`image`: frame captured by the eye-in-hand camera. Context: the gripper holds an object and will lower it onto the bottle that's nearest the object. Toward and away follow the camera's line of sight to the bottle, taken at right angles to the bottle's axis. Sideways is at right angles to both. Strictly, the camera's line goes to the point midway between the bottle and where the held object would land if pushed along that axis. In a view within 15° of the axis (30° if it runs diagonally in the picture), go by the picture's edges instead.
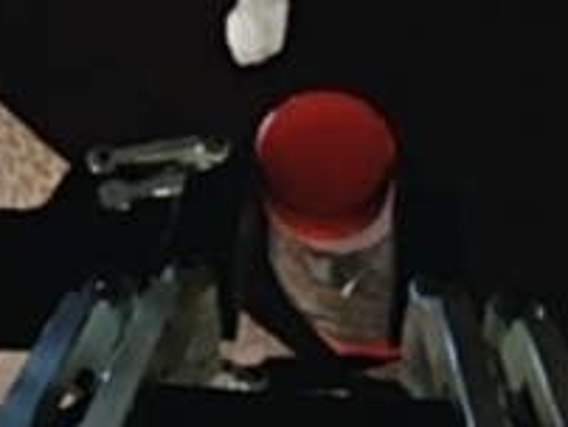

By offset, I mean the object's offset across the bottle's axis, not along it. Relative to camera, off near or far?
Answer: Near

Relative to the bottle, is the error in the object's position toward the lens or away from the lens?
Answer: Toward the lens

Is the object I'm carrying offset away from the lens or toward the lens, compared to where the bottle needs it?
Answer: It's offset toward the lens.

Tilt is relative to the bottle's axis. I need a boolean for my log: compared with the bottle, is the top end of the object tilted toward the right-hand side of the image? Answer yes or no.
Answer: yes

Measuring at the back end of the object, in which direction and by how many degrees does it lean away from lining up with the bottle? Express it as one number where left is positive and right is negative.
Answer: -9°

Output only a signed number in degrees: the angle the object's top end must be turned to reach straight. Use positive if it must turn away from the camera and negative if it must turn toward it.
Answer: 5
